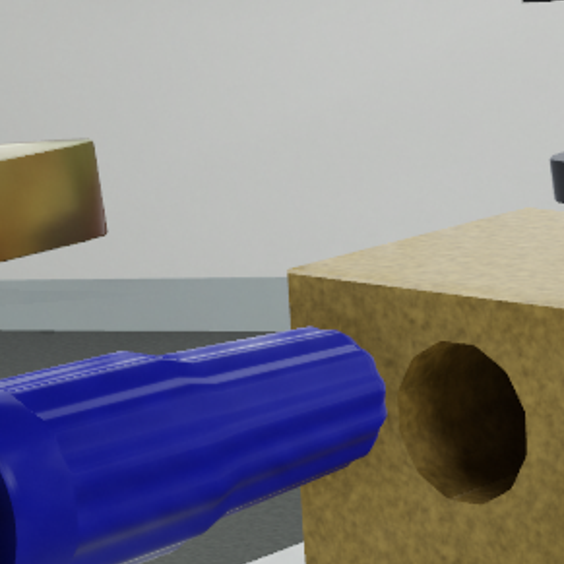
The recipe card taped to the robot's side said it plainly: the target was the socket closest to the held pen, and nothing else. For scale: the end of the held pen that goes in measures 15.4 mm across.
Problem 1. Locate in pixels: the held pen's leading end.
(340,393)
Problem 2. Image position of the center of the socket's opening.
(461,423)
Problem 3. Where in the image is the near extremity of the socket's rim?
(522,403)
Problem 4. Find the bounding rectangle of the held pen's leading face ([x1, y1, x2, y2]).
[289, 325, 392, 460]
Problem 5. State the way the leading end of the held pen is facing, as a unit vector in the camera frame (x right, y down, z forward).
[0.57, -0.23, 0.79]
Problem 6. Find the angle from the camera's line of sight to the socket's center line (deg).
42 degrees
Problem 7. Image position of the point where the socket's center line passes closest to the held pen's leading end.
(359,458)
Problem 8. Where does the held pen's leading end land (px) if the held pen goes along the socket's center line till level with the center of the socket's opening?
(443,361)
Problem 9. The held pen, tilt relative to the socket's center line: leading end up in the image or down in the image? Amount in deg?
0 degrees
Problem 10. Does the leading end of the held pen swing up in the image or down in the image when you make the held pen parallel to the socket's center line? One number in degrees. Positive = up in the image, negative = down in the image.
0
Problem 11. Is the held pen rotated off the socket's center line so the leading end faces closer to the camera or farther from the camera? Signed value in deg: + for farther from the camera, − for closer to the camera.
0
